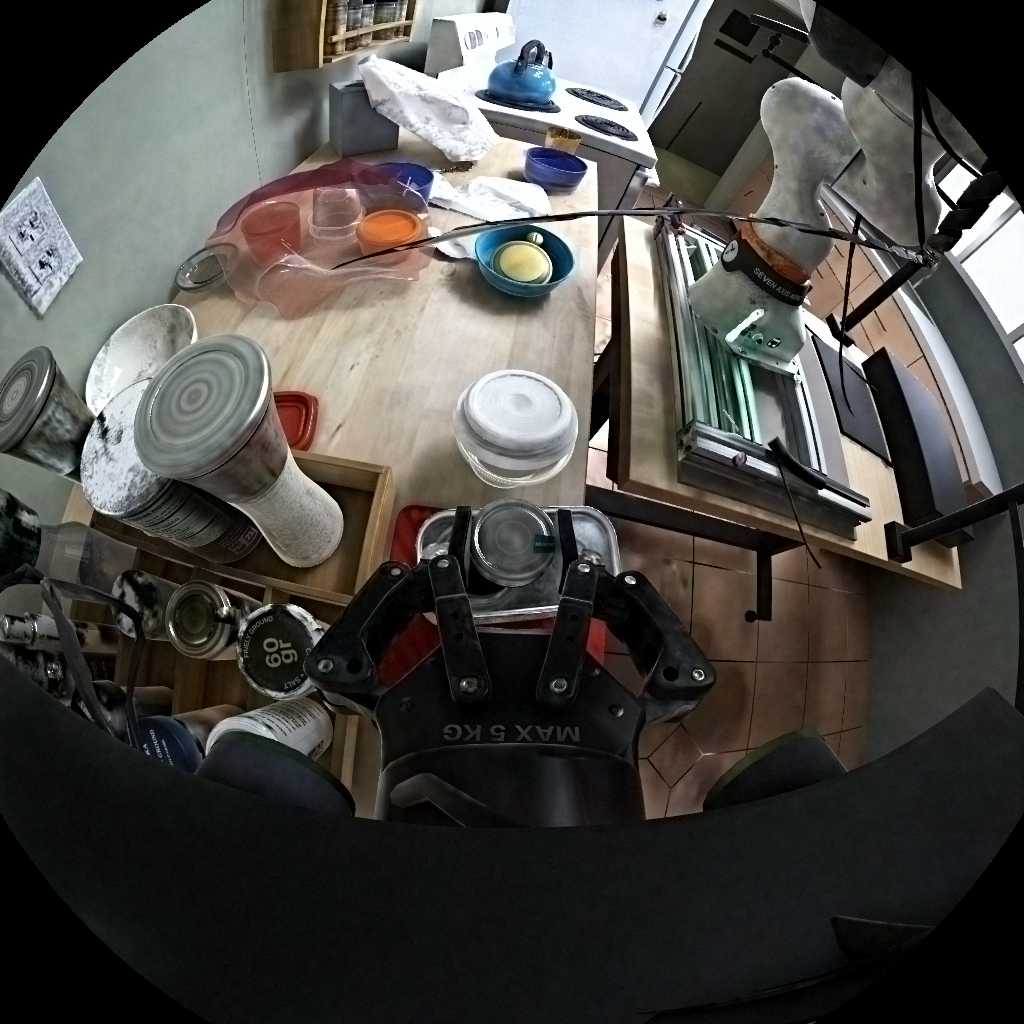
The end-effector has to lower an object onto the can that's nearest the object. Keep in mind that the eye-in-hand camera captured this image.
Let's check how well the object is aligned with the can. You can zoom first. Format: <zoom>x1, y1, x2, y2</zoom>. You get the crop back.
<zoom>420, 420, 650, 650</zoom>
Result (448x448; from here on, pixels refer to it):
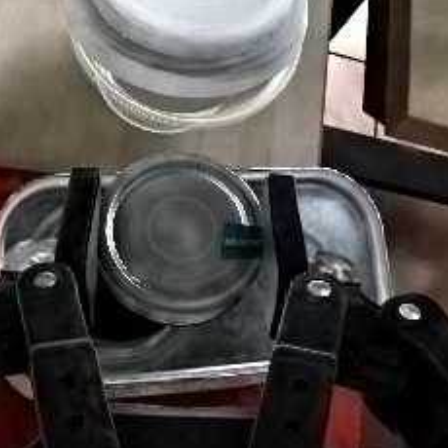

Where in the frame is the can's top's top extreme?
(120, 199)

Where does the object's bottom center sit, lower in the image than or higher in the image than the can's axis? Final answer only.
Higher

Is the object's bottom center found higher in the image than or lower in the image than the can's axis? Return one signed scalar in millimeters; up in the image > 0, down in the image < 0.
5.5

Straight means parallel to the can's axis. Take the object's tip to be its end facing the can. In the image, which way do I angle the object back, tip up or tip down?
Tip up

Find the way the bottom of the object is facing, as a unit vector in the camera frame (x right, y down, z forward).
[-0.09, 0.43, 0.90]

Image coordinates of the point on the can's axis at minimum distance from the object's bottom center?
(122, 265)

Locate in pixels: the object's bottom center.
(177, 247)

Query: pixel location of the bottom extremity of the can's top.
(118, 342)

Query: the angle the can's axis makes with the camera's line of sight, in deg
14

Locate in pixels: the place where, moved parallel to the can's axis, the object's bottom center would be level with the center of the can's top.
(173, 252)

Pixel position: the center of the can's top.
(119, 269)

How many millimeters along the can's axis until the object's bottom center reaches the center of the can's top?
Unclear when looking along the axis: probably 0 to 11 mm. A look from the side would settle it.

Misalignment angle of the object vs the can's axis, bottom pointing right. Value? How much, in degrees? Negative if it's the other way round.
7
